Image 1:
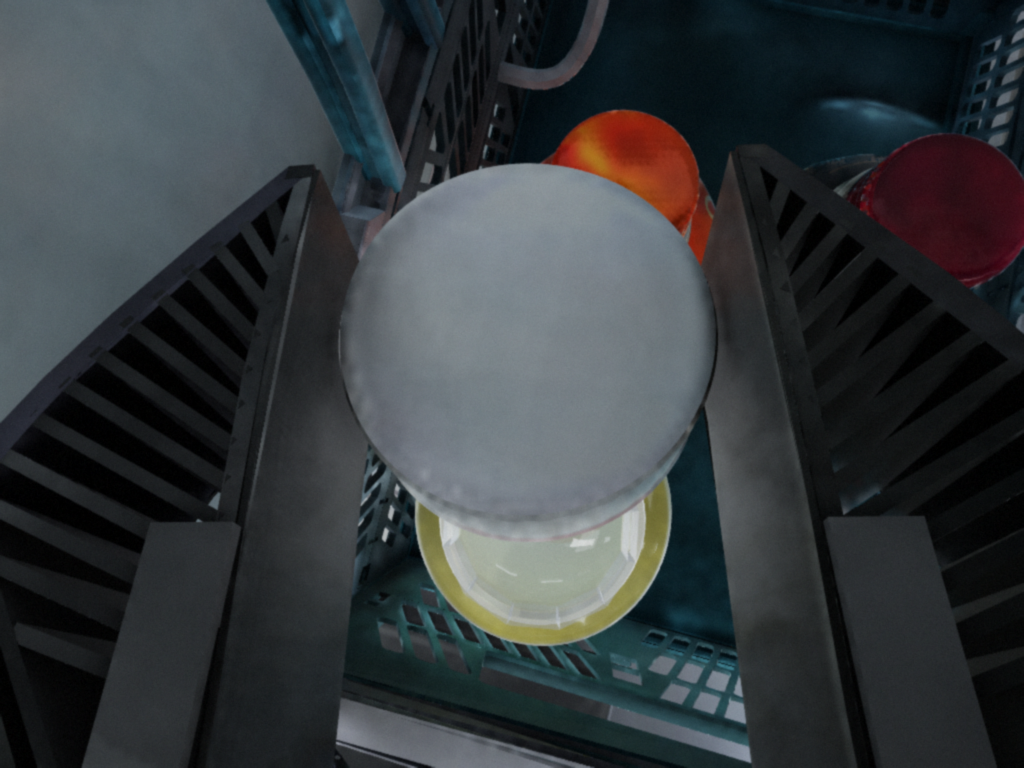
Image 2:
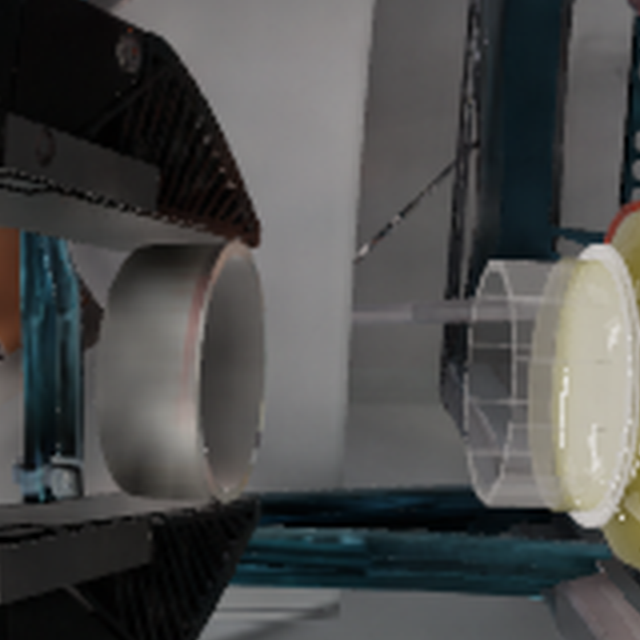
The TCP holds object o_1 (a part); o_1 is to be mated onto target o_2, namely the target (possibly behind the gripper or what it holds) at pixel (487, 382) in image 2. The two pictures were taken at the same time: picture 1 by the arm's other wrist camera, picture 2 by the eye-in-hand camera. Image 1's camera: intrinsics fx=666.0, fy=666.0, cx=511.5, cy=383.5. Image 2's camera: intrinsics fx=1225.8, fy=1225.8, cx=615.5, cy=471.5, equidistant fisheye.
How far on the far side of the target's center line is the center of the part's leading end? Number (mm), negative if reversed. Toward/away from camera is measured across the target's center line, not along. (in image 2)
23
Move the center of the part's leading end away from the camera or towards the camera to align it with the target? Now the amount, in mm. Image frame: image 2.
23 mm towards
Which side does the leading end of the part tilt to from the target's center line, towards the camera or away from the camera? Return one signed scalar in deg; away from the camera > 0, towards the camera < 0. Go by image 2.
-16
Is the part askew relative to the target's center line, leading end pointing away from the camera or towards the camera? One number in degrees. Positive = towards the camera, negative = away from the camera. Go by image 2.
16
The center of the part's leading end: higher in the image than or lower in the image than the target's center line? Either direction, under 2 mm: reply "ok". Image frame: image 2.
ok
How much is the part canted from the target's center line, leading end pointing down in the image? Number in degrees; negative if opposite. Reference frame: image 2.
0
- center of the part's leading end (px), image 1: [531, 377]
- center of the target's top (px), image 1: [538, 529]
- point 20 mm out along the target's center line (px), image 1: [534, 548]
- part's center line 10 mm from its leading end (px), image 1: [528, 344]
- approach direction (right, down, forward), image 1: [0.07, 0.08, 0.99]
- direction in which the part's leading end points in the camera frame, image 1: [0.06, 0.35, 0.94]
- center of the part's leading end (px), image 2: [235, 372]
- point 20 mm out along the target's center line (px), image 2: [341, 378]
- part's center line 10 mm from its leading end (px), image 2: [173, 371]
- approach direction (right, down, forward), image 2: [0.95, 0.01, 0.30]
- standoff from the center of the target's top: 34 mm
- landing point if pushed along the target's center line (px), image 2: [457, 378]
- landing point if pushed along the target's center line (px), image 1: [539, 395]
